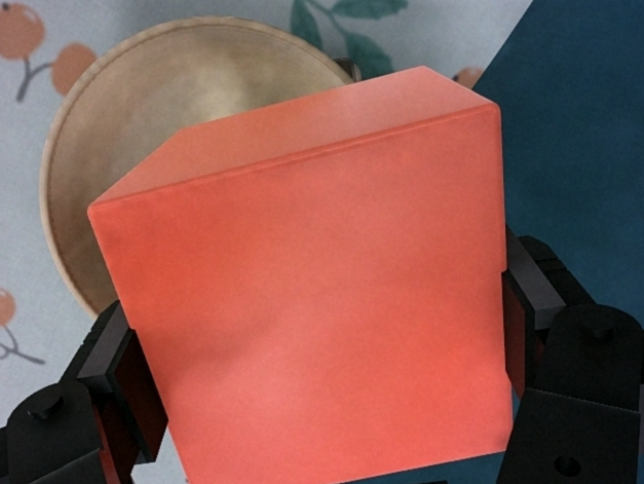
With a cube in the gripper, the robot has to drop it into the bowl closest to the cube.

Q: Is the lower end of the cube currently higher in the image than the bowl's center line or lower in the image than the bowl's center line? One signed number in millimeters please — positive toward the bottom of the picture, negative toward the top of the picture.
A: 0.8
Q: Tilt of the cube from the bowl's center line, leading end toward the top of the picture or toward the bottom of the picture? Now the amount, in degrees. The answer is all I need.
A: Up, 11°
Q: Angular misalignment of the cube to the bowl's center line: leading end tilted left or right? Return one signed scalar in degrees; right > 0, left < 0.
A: 0
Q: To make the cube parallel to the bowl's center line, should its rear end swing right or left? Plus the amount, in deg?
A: 0°
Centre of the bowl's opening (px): (222, 211)
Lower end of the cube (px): (322, 218)
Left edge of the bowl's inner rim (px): (47, 211)
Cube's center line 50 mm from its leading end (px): (323, 299)
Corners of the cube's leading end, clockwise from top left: (173, 110), (426, 65), (448, 310), (239, 342)
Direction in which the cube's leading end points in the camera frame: [-0.01, -0.40, 0.91]
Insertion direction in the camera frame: [0.00, -0.23, 0.97]
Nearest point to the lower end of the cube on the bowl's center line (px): (216, 216)
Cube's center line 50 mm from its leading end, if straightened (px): (321, 259)
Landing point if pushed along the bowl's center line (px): (322, 213)
